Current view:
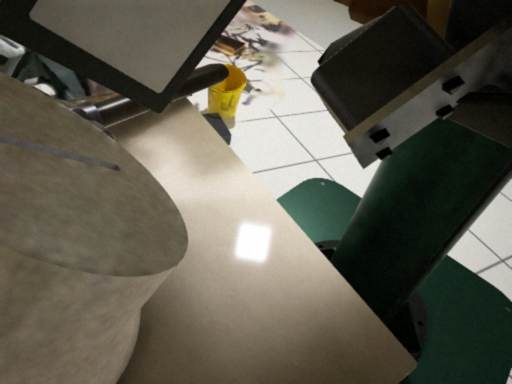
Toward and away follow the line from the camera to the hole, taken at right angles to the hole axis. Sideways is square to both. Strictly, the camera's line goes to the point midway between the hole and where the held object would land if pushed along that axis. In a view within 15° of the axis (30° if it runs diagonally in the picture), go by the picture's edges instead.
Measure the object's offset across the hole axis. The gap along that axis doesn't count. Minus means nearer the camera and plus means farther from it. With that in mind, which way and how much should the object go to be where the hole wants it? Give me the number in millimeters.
+10.9 mm
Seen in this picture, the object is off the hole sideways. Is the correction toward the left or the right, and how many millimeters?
Toward the right, 2.2 mm
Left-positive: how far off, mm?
2.2 mm
